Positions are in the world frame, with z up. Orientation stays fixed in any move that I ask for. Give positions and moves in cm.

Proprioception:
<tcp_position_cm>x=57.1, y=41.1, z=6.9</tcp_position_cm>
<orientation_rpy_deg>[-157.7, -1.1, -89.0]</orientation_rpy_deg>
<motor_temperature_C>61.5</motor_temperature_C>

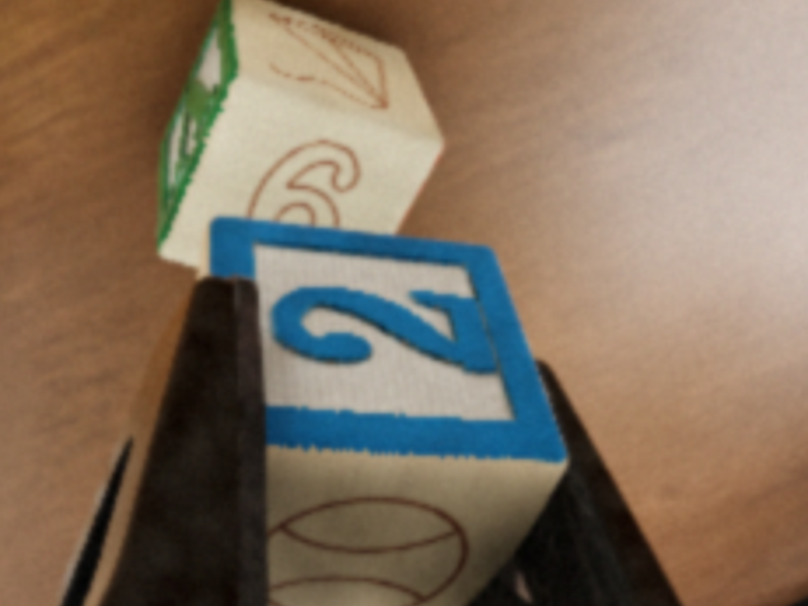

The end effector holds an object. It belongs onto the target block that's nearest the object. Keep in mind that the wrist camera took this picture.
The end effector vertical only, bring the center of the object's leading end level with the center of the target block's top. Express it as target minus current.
x=0.0, y=0.0, z=-2.7

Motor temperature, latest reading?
61.5 C

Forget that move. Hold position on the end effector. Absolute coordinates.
x=57.1, y=41.1, z=6.9
